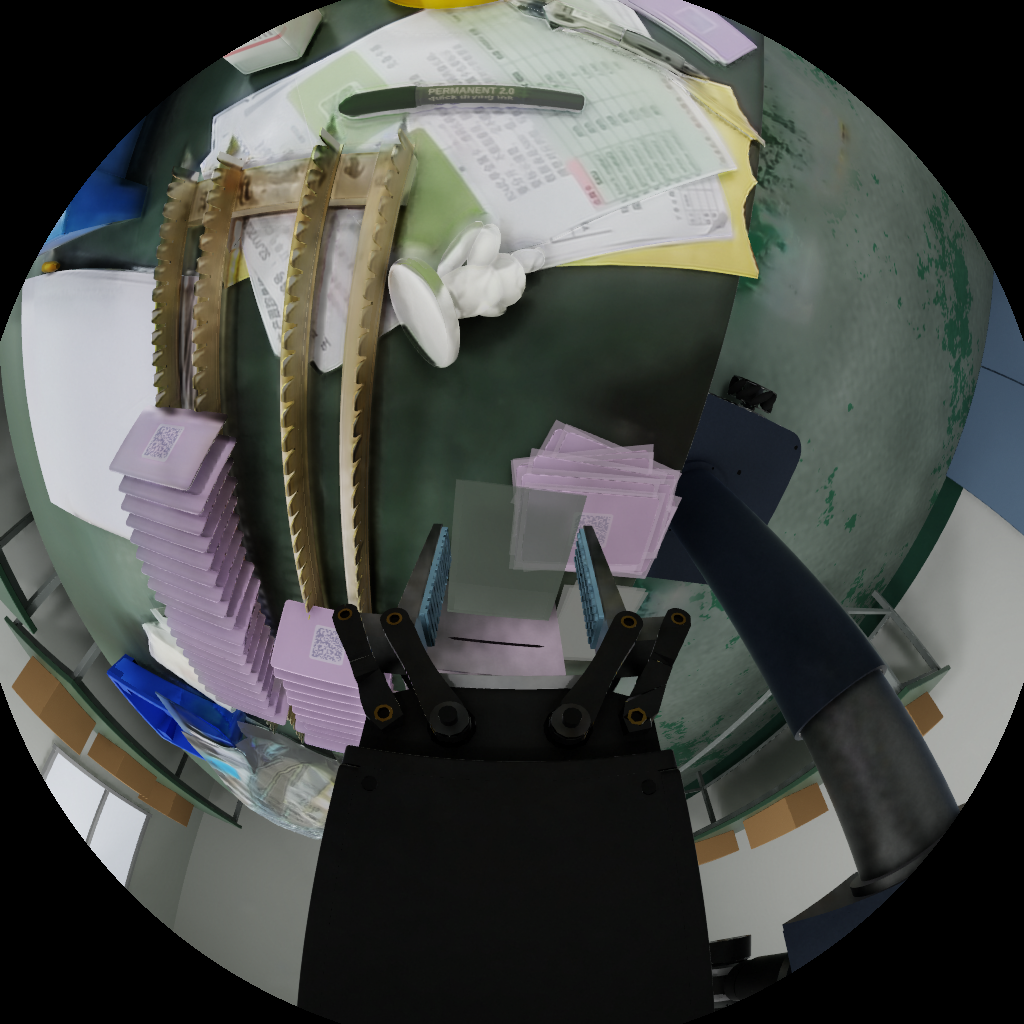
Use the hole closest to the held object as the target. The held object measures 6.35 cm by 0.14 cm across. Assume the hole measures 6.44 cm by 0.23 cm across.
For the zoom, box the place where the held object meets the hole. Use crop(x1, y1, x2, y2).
crop(400, 420, 650, 670)
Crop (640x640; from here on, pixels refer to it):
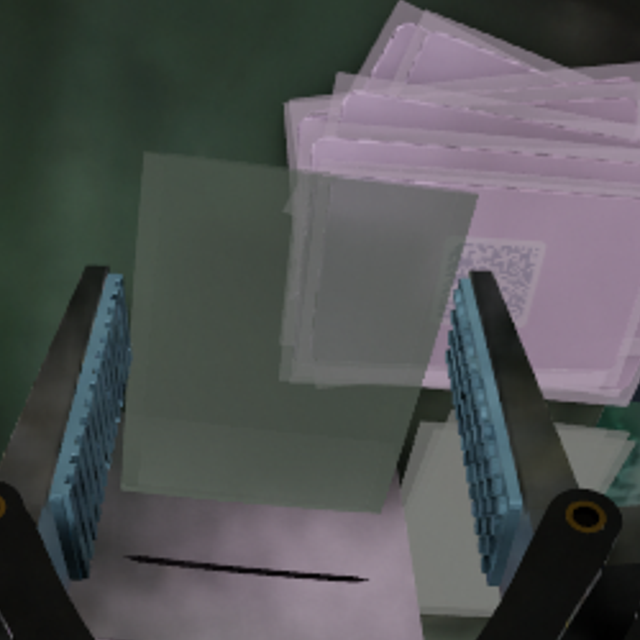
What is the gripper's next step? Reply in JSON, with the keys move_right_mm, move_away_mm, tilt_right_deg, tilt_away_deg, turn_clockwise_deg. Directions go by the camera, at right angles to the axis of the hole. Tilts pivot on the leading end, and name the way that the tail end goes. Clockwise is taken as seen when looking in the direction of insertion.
{"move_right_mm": 2.3, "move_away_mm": 0.0, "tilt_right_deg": 0, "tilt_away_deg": 2, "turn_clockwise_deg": 0}
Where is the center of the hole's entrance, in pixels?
[248, 570]
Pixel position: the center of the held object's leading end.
[252, 503]
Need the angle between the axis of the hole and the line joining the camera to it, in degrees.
41°
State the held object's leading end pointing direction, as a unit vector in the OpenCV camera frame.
[-0.15, 0.84, 0.52]
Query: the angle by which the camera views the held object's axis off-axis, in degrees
42°
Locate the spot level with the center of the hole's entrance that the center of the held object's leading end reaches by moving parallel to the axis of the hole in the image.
[239, 569]
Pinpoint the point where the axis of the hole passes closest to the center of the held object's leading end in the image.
[261, 505]
